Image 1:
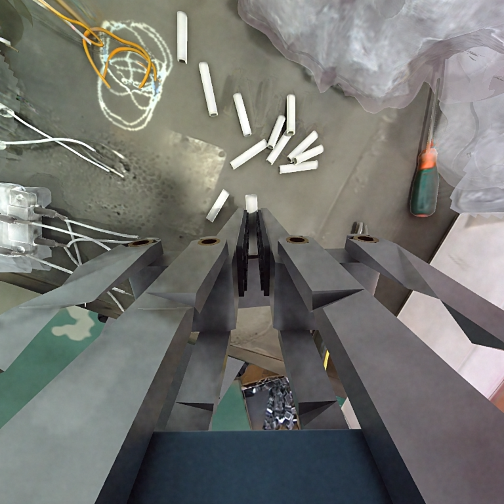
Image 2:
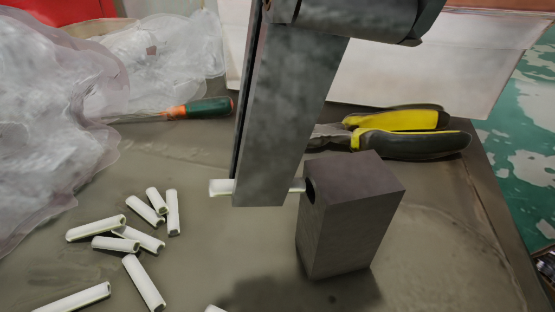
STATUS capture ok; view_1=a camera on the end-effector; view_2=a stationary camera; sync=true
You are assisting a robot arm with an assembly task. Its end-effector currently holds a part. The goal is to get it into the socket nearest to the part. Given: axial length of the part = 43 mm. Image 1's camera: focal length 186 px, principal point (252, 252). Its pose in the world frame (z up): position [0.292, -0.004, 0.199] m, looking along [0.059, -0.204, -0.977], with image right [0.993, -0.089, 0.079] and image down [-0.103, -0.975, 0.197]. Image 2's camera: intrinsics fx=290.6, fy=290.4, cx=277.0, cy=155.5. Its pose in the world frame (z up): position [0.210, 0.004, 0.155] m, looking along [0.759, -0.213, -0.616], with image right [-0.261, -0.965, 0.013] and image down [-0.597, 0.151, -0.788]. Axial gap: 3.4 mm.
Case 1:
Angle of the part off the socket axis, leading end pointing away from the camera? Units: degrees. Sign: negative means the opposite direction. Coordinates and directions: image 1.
8.4
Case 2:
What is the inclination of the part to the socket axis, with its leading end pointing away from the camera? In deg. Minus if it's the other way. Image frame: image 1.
8.4
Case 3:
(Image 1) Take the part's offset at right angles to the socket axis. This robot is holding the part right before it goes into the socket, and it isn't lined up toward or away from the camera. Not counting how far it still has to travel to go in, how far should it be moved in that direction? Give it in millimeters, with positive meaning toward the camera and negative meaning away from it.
-4 mm
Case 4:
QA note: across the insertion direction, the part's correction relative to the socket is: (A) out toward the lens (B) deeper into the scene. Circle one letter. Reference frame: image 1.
B
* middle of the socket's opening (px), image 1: (252, 256)
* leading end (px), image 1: (253, 253)
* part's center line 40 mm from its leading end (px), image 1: (251, 198)
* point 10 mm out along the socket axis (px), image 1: (251, 244)
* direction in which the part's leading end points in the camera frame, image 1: [0.04, 0.94, 0.34]
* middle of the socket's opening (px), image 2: (309, 190)
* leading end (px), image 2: (303, 184)
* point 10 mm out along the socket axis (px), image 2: (289, 194)
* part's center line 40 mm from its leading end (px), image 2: (215, 188)
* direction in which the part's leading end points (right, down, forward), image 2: [0.96, -0.01, 0.27]
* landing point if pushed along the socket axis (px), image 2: (310, 183)
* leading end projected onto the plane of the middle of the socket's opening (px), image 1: (253, 258)
